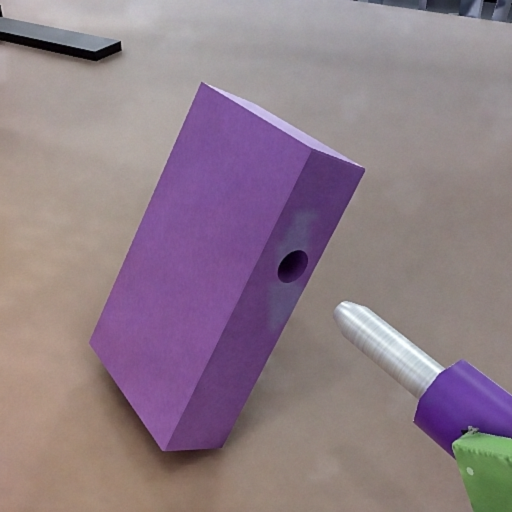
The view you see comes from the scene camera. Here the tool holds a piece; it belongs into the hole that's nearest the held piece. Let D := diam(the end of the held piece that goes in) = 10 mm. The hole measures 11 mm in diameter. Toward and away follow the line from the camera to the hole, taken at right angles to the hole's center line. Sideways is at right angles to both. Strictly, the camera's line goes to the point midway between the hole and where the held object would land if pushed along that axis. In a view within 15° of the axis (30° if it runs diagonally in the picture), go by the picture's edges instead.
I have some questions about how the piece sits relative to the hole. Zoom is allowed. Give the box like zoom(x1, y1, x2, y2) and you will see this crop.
zoom(240, 190, 440, 390)
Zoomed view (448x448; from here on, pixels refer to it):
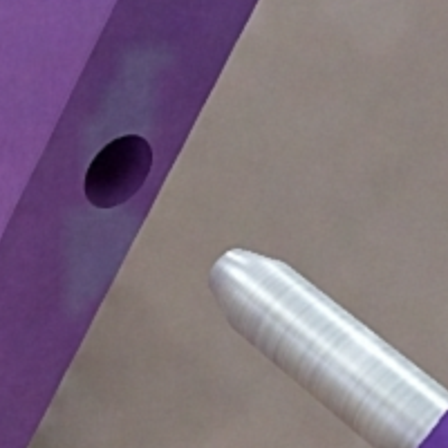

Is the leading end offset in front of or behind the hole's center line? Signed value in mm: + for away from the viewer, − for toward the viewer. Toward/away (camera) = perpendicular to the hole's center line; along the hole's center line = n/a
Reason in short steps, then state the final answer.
Leading end at [225, 268], hole at [118, 171]
Gap along the axis ≈ 21.4 mm
Pushed straight in, it lands at [121, 182]
Its miss has a component of 9.3 px away from the viewer
Scale that way ≈ 4.93 px/mm
Offset = 9.3 / 4.93 = 1.9 mm
=> +1.9

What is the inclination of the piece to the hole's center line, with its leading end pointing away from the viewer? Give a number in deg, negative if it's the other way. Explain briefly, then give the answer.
Leading end at [225, 268]
30 mm back along its center line: [409, 418]
If it were straight, that would be at [401, 414]
The difference has a component of 9.6 px away from the viewer
At about 4.3 px/mm, that's 9.6 / 4.3 = 2.2 mm
Its tail end leans asin(2.2 / 30) = 4° that way, so its leading end points toward the viewer
=> -4
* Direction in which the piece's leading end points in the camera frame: [-0.60, -0.50, 0.63]
